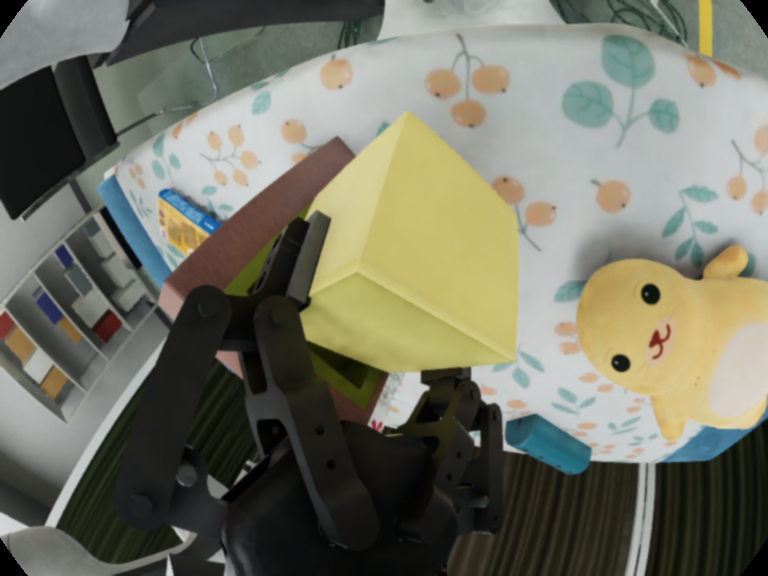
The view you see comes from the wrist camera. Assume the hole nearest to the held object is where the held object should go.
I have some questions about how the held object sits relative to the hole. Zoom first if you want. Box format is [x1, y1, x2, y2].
[160, 110, 520, 470]
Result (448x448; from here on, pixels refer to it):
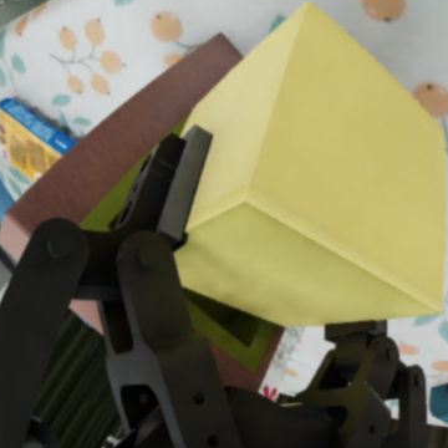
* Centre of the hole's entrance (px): (224, 226)
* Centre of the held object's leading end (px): (236, 217)
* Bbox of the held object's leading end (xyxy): [126, 107, 314, 327]
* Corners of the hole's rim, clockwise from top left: (204, 117), (305, 226), (249, 348), (106, 226)
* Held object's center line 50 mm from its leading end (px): (326, 176)
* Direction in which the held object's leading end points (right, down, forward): [-0.62, 0.24, 0.75]
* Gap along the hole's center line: 14.2 mm
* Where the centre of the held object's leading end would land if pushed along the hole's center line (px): (216, 227)

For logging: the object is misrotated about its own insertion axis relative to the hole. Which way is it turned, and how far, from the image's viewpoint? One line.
counterclockwise 17 degrees

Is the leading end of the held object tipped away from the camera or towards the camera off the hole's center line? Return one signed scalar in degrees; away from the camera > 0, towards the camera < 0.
6

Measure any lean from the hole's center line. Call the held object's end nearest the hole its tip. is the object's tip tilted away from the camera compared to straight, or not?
yes

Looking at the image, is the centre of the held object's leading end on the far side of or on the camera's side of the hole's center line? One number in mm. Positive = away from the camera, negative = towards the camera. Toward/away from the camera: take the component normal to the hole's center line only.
-4.0

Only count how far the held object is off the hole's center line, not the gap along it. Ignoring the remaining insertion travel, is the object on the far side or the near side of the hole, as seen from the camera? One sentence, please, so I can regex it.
It is on the near side.
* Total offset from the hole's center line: 4.1 mm
